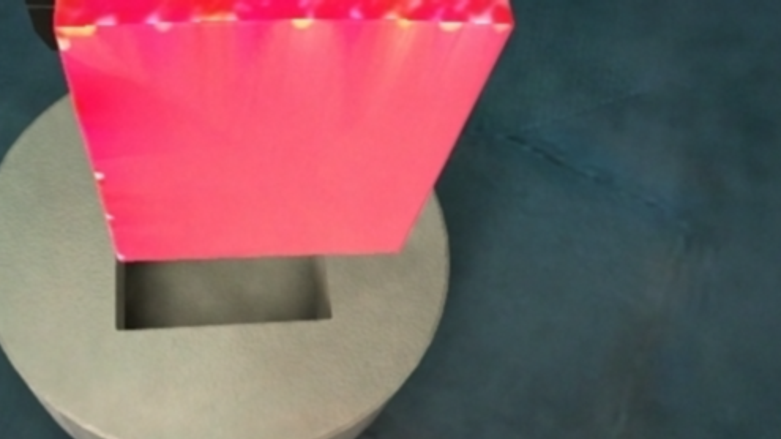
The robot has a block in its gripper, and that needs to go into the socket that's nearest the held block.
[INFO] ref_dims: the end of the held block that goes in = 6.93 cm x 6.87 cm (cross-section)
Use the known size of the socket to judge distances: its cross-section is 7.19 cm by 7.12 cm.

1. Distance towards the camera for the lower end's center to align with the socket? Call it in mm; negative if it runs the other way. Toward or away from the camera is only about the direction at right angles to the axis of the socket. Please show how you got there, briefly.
Lower end at [253, 139], socket at [220, 230]
Gap along the axis ≈ 61.1 mm
Pushed straight in, it lands at [242, 258]
Its miss has a component of 26.8 px nearer to the camera
Scale that way ≈ 2.53 px/mm
Offset = 26.8 / 2.53 = 10.6 mm
=> -10.6
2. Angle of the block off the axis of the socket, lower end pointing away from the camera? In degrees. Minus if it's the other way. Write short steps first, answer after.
If it were straight, the block would be seen about 40° from end-on
It's seen about 38° from end-on
Its tail end leans 40 - 38 = 2° nearer to the camera, so its lower end points further from the camera
=> 2
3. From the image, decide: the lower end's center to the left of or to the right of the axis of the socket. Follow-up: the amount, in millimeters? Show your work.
Lower end at [253, 139], socket at [220, 230]
Gap along the axis ≈ 61.1 mm
Pushed straight in, it lands at [242, 258]
Its miss has a component of 23.9 px to the right
Scale that way ≈ 2.93 px/mm
Offset = 23.9 / 2.93 = 8.2 mm
=> right, 8.2 mm
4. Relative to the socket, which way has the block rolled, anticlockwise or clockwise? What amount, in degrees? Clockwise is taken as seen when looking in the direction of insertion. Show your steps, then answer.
Across its lower end, its midline runs from [117, 140] to [383, 137]
Matched to the socket, that would run from [117, 141] to [383, 136]
So it's rolled about 1° clockwise
=> clockwise, 1°
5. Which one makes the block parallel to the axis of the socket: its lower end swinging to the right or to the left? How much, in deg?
0°
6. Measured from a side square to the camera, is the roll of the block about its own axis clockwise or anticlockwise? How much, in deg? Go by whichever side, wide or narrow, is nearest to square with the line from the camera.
anticlockwise, 9°
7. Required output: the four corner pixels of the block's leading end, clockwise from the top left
[117, 33], [366, 35], [403, 254], [117, 262]
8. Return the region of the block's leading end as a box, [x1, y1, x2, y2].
[117, 33, 403, 262]
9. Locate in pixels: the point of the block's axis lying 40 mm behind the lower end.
[266, 11]
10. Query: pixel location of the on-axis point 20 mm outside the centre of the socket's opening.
[221, 196]
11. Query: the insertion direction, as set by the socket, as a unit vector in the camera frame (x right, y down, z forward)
[-0.09, 0.39, 0.92]
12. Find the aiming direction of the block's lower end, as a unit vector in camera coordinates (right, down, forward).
[-0.09, 0.36, 0.93]
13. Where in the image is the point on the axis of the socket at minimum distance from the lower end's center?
[224, 103]
